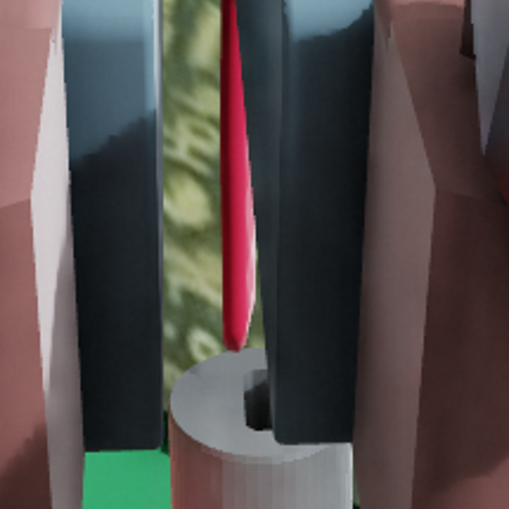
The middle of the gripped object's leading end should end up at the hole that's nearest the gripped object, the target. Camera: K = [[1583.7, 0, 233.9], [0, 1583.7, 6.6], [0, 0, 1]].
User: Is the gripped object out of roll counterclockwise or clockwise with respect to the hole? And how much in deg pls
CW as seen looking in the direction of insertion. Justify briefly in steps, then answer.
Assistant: Across its leading end, its midline runs from (228, 329) to (250, 332)
Matched to the hole, that would run from (227, 331) to (250, 330)
So it's rolled about 12° clockwise
=> 12 degrees clockwise
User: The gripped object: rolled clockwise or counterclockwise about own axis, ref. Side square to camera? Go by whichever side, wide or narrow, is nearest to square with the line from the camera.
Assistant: clockwise
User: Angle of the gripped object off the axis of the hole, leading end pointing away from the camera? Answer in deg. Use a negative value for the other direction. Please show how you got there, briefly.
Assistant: Leading end at (239, 330)
20 mm back along its center line: (239, 116)
If it were straight, that would be at (236, 106)
The difference has a component of 8.6 px closer to the camera
At about 5.61 px/mm, that's 8.6 / 5.61 = 1.5 mm
Its tail end leans asin(1.5 / 20) = 4° that way, so its leading end points farther from the camera
=> +4
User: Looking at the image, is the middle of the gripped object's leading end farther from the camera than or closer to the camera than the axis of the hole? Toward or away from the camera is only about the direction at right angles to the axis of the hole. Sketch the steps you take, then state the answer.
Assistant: Leading end at (239, 330), hole at (260, 399)
Gap along the axis ≈ 3.3 mm
Pushed straight in, it lands at (239, 365)
Its miss has a component of 33.4 px farther from the camera
Scale that way ≈ 7.28 px/mm
Offset = 33.4 / 7.28 = 4.6 mm
=> farther
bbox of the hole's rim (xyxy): [242, 369, 280, 430]
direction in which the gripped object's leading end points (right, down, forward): [0.00, 0.90, 0.44]
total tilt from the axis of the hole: 4 degrees
